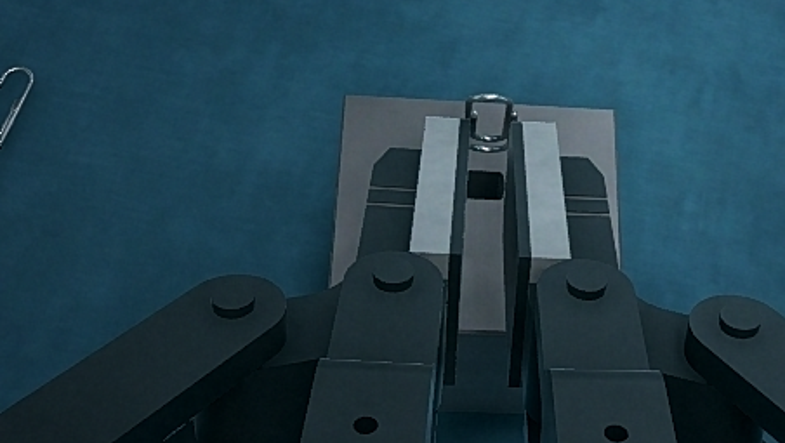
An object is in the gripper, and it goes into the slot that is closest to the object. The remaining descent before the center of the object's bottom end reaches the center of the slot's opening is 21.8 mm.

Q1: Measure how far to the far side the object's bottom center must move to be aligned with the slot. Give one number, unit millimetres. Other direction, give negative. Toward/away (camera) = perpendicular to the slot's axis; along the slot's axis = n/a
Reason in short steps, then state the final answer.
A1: Bottom at [486, 150], slot at [469, 184]
Gap along the axis ≈ 21.8 mm
Pushed straight in, it lands at [476, 211]
Its miss has a component of 25.4 px to the near side
Scale that way ≈ 4.89 px/mm
Offset = 25.4 / 4.89 = 5.2 mm
Answer: 5.2
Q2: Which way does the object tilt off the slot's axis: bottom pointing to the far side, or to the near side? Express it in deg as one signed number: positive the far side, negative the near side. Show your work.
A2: If it were straight, the object would be seen about 30° from end-on
It's seen about 16° from end-on
Its upper end leans 30 - 16 = 14° to the near side, so its bottom points to the far side
Answer: 14
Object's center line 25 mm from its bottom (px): [491, 103]
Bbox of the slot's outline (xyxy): [432, 168, 504, 200]
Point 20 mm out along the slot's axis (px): [477, 127]
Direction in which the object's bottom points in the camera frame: [-0.08, 0.25, 0.96]
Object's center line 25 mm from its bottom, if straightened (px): [500, 65]
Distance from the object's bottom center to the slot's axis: 5.6 mm
